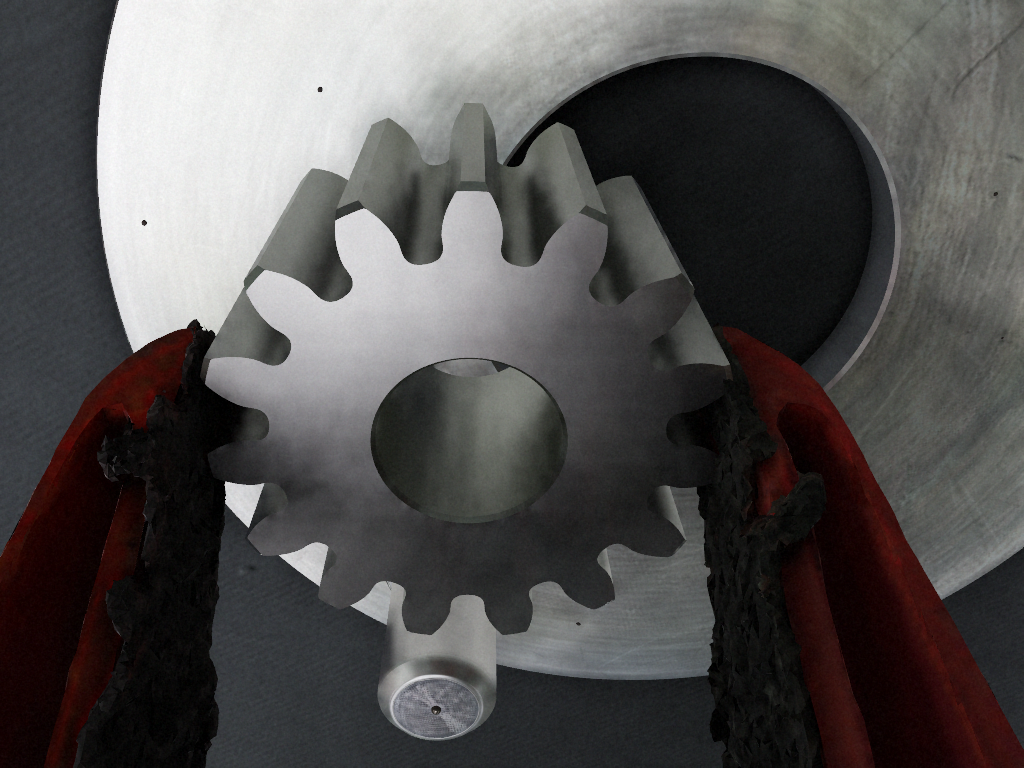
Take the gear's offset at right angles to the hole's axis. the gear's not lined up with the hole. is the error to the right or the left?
to the left
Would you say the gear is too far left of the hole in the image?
Yes
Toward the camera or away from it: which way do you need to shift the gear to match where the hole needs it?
Away
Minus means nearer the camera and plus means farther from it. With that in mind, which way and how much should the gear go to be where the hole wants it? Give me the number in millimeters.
+9 mm
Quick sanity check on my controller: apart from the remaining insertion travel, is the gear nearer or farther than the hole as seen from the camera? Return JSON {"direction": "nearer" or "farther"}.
{"direction": "nearer"}
